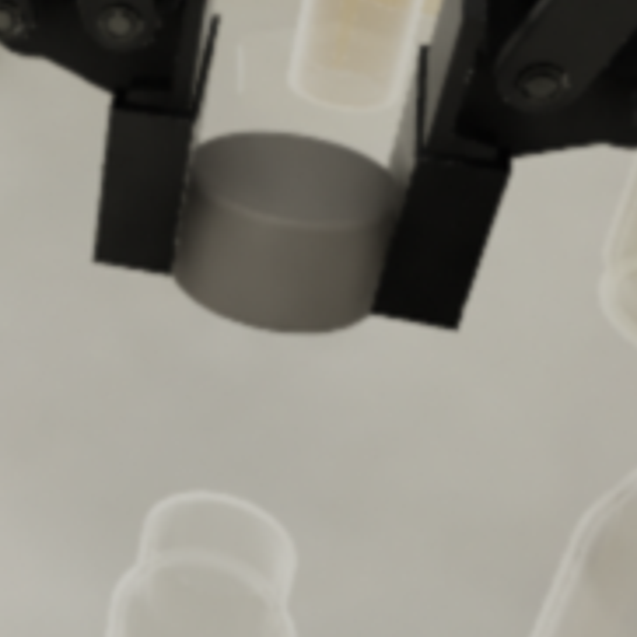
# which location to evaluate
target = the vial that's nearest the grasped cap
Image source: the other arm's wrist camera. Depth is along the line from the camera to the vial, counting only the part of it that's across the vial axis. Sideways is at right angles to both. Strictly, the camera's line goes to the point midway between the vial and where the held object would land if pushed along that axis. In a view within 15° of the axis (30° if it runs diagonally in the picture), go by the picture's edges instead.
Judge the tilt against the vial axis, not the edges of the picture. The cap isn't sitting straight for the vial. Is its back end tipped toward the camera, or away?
Away

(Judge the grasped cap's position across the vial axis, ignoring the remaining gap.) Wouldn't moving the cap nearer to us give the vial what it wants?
Yes

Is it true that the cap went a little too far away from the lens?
Yes
